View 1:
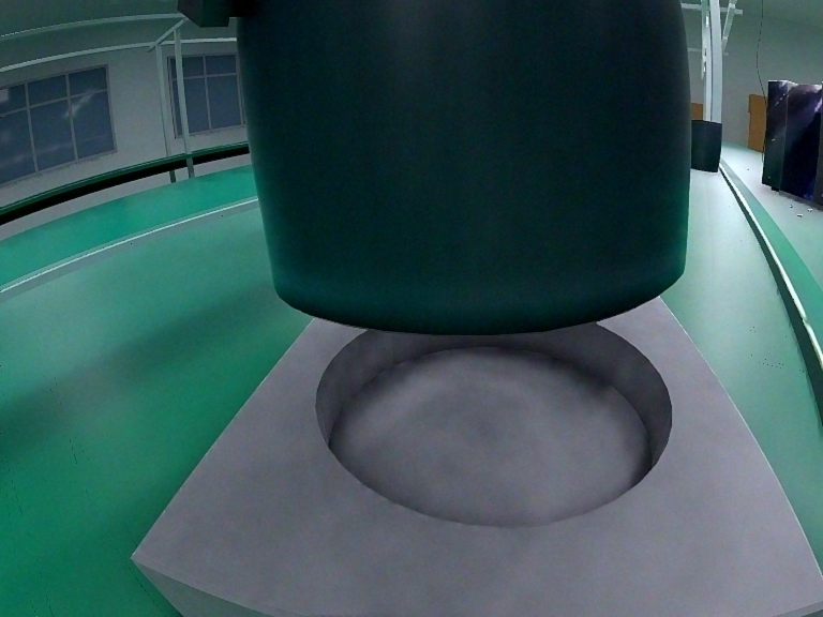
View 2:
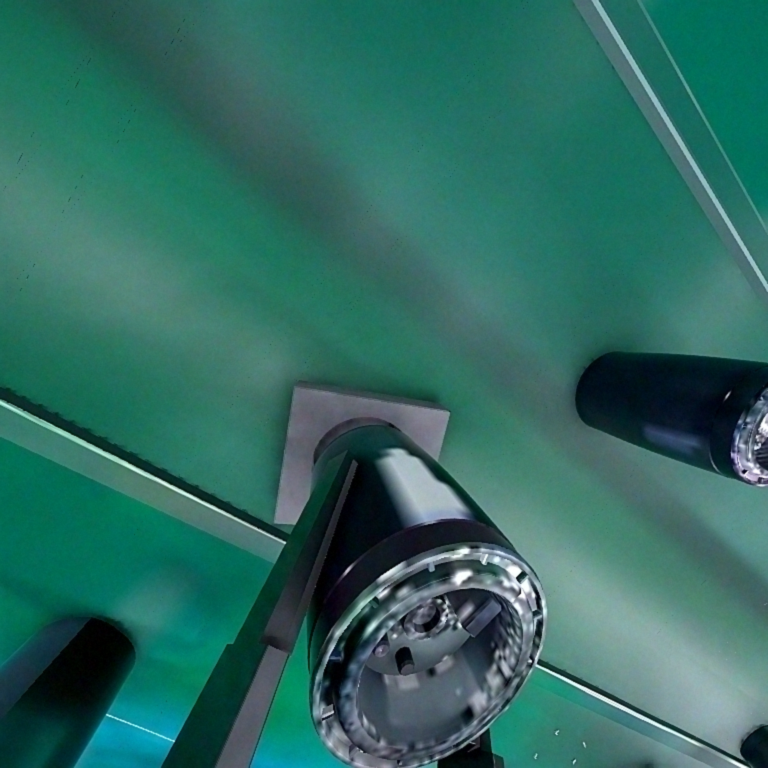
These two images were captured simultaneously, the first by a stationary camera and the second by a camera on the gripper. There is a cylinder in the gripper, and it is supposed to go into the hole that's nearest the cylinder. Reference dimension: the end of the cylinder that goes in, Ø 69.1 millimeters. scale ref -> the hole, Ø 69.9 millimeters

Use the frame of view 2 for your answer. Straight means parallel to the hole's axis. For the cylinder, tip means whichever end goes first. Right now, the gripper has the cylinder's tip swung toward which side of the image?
Left
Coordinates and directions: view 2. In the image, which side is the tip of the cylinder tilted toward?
Left
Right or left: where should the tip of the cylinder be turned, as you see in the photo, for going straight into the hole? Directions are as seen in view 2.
right
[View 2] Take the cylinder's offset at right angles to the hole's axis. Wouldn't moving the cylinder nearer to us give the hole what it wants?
No
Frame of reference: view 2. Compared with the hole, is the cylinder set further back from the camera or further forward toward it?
Further forward
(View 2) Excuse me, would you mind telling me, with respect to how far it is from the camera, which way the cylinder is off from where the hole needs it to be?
Too near the camera
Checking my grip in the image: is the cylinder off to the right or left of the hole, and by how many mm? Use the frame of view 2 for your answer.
Right, 2.6 mm
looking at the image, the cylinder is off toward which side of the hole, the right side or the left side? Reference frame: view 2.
the right side
